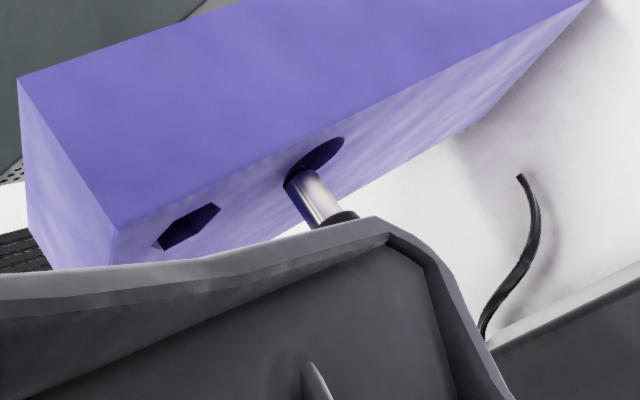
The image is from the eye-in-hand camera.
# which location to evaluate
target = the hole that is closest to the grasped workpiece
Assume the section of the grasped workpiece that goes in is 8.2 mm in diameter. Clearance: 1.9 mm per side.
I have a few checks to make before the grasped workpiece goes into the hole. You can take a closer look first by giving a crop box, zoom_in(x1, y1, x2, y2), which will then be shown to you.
zoom_in(200, 80, 380, 260)
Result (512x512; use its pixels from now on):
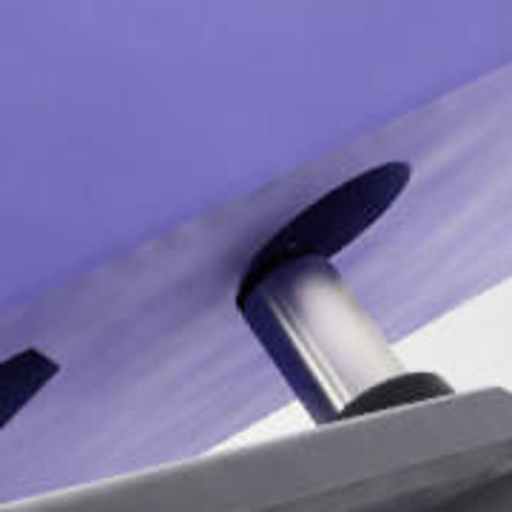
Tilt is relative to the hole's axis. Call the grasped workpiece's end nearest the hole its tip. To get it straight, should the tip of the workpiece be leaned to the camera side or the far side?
Lean it 13° to the camera side.
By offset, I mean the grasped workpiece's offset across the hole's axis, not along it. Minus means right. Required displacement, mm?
-3.6 mm
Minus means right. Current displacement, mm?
3.6 mm
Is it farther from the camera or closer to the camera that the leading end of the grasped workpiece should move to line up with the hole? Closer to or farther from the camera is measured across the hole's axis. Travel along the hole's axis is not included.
farther
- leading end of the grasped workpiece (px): (276, 274)
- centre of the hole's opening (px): (325, 230)
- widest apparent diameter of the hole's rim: 213 px
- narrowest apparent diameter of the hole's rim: 54 px
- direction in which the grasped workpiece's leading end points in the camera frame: [-0.52, -0.75, 0.42]
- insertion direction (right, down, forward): [-0.58, -0.79, 0.20]
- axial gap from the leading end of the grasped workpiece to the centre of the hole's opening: 1.6 mm
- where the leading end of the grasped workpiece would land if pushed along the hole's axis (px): (259, 252)
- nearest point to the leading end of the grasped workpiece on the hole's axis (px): (341, 251)
